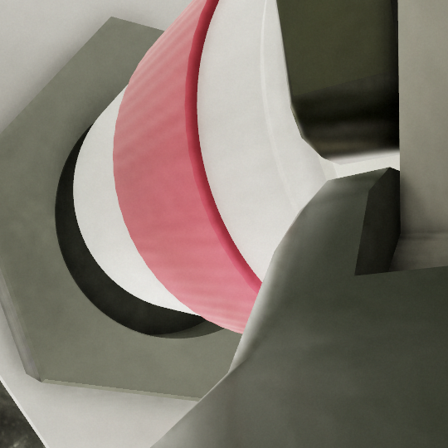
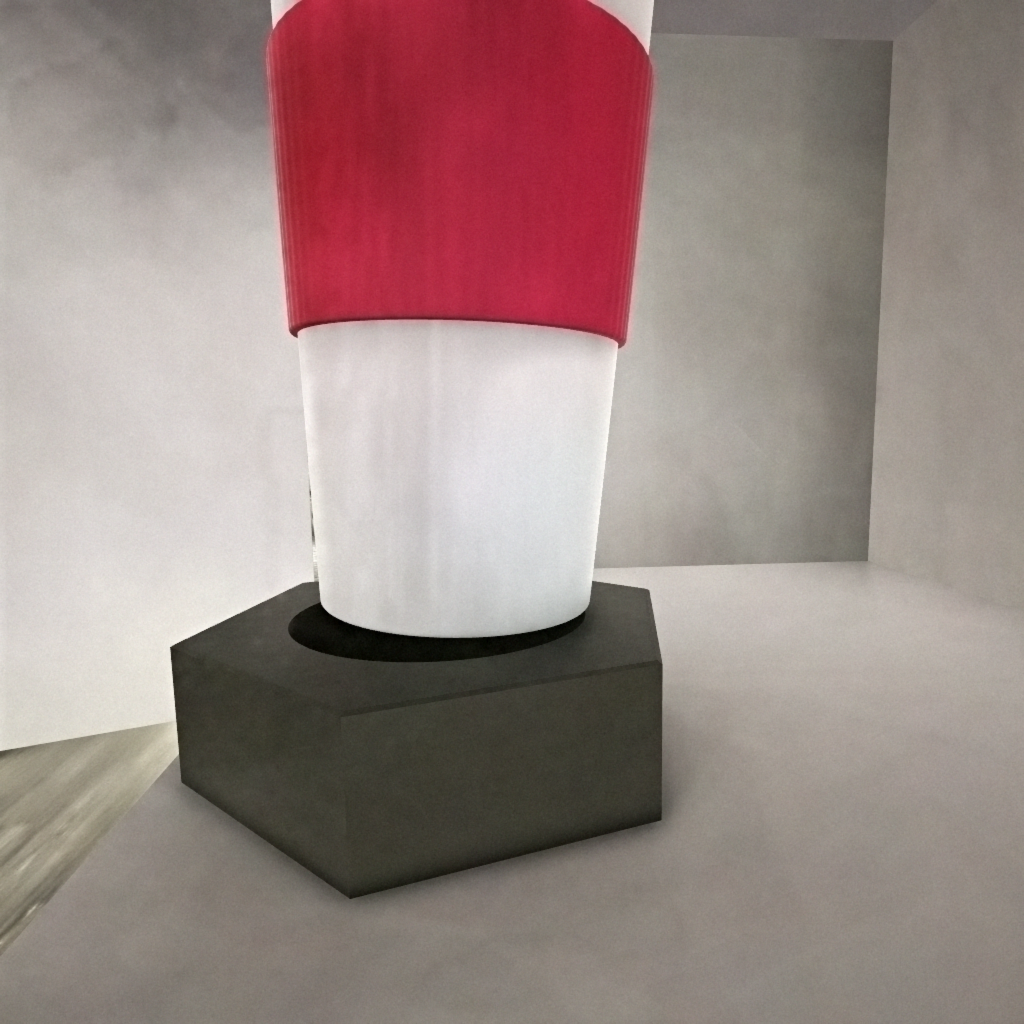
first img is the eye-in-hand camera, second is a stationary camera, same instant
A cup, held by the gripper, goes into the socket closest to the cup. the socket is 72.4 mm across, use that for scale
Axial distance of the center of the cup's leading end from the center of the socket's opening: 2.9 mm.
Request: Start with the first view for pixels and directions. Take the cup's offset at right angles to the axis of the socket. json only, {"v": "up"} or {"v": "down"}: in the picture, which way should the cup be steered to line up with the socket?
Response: {"v": "down"}

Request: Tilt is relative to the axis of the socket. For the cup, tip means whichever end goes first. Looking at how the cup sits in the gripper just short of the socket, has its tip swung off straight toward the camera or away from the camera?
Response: Its tip has swung 2.7° toward the camera.

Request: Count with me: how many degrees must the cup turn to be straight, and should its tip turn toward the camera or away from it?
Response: 2.7 degrees, away from the camera.

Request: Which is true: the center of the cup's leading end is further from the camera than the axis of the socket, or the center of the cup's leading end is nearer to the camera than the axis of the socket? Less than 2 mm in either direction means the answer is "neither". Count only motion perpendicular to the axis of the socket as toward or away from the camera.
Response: Further

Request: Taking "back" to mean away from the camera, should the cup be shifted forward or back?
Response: forward
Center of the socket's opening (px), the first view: [181, 213]
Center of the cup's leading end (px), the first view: [188, 192]
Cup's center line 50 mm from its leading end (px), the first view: [257, 171]
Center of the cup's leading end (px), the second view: [457, 596]
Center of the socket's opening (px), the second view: [440, 612]
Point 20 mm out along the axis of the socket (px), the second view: [437, 533]
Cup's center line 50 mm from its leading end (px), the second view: [460, 399]
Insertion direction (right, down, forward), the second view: [0.02, 0.99, 0.12]
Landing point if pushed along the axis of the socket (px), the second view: [457, 607]
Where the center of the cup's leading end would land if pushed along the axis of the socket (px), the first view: [185, 193]
